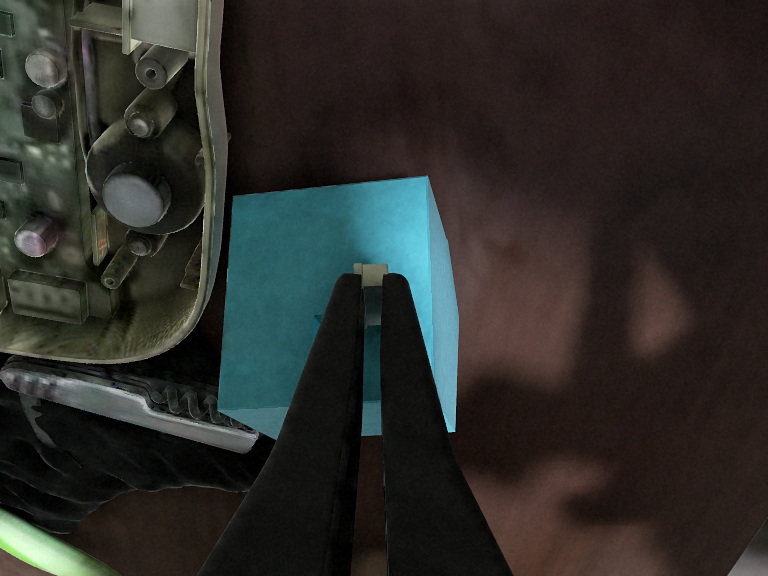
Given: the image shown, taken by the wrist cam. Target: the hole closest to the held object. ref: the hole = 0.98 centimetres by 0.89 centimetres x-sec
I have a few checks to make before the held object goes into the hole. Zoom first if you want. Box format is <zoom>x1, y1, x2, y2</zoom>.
<zoom>260, 180, 490, 410</zoom>
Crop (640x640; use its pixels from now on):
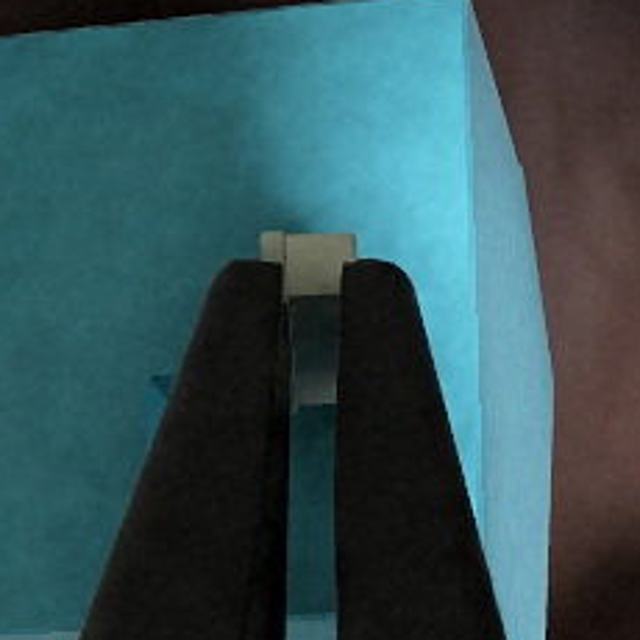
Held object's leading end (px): [316, 380]
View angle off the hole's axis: 23 deg
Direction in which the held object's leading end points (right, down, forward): [0.00, 0.37, 0.93]
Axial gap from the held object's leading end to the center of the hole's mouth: 14 mm
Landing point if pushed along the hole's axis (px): [359, 445]
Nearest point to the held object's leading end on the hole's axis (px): [161, 369]
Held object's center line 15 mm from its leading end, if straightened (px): [257, 291]
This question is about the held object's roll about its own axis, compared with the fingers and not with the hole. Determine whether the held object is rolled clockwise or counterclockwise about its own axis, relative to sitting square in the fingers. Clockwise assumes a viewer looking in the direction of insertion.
Counterclockwise
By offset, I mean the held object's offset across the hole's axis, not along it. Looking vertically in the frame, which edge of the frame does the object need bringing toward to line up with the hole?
The top edge
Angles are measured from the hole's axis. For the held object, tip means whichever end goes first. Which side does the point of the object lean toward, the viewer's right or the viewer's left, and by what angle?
The viewer's left, 11°
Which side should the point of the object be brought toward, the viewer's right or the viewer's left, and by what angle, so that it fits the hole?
The viewer's right, 11°
